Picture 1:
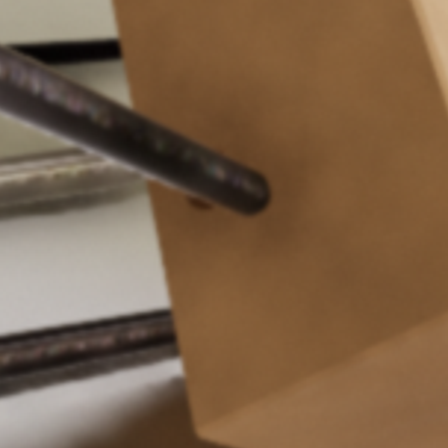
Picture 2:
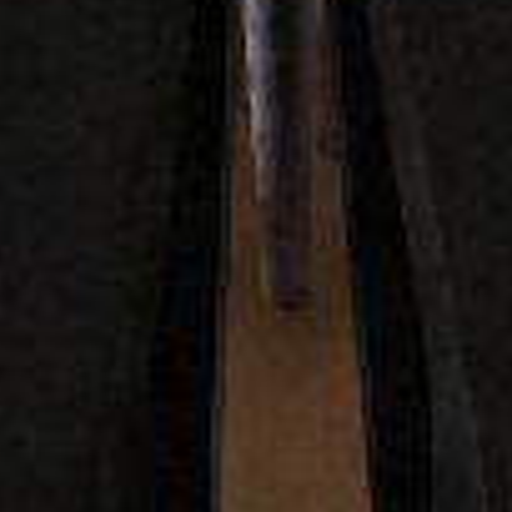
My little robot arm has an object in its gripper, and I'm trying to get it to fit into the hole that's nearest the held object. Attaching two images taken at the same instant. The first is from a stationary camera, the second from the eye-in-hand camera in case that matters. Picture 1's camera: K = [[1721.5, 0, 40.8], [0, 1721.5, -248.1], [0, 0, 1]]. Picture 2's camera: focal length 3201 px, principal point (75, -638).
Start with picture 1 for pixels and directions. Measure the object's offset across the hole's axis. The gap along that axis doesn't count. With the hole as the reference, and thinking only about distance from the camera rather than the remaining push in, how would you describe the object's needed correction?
Further from the camera

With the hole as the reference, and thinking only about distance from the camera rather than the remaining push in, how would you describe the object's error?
Closer to the camera than the target

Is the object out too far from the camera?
No
